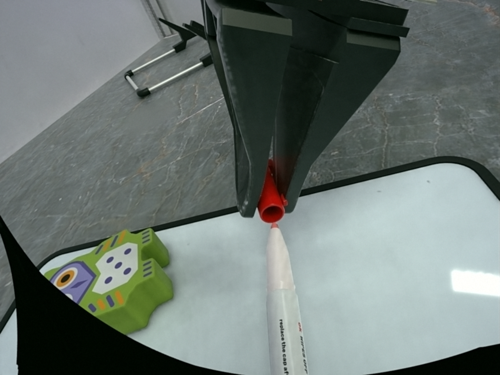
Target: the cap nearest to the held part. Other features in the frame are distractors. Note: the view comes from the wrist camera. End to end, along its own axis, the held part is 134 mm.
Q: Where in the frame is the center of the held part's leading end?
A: (274, 223)
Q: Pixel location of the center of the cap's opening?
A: (272, 214)
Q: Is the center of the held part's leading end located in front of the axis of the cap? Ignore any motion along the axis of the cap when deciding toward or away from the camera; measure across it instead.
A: yes
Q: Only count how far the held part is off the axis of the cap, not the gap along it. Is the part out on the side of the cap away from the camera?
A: No
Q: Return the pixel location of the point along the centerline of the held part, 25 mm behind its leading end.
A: (279, 277)
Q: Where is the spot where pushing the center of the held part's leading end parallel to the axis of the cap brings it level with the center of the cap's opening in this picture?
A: (270, 211)
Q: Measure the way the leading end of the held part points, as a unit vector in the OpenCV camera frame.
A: [-0.02, -0.64, 0.77]
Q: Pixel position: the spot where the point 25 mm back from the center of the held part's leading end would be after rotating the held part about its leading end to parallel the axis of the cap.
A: (290, 273)
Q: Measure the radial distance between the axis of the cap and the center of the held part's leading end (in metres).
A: 0.0020 m
